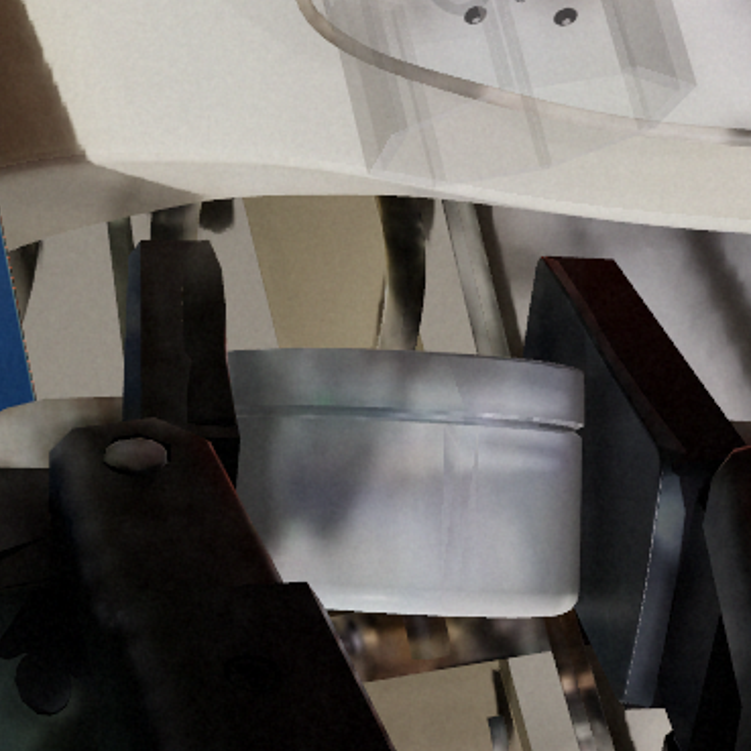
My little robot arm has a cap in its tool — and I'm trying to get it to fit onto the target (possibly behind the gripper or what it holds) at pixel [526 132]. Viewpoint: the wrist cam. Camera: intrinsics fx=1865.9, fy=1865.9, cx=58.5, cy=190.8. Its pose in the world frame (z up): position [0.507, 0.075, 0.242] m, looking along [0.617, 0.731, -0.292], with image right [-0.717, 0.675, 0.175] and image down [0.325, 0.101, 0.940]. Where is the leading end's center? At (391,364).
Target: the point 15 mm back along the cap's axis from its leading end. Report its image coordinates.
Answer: (387,548)
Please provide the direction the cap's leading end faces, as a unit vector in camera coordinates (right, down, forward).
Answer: [0.05, -0.99, 0.16]
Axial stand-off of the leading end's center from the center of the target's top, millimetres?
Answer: 15.1 mm
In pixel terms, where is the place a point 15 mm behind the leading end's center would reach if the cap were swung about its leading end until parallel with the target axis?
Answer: (433,544)
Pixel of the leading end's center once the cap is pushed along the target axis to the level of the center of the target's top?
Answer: (351,194)
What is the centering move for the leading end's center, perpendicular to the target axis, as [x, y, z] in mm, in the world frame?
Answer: [-16.1, 2.0, 0.0]
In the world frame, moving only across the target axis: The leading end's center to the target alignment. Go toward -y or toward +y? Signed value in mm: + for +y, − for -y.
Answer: 2.0
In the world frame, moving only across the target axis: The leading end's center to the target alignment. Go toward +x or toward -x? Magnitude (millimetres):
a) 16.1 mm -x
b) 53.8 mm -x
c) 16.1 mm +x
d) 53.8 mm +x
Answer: a
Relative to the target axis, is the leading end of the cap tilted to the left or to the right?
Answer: Right
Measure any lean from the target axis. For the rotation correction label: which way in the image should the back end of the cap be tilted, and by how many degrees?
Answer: Right, 14°
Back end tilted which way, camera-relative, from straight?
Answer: Away from the camera.
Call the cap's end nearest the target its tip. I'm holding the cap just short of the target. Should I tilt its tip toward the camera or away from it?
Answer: Away from the camera.
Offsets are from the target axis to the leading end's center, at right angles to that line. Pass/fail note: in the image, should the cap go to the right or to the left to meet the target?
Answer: To the right
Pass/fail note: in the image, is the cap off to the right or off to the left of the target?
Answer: Off to the left
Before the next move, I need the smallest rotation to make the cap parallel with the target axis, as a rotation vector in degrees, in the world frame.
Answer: [-3, -15, 0]
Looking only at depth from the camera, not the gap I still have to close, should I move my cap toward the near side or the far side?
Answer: Toward the near side.
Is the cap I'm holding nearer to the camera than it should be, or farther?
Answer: It's farther than it should be.
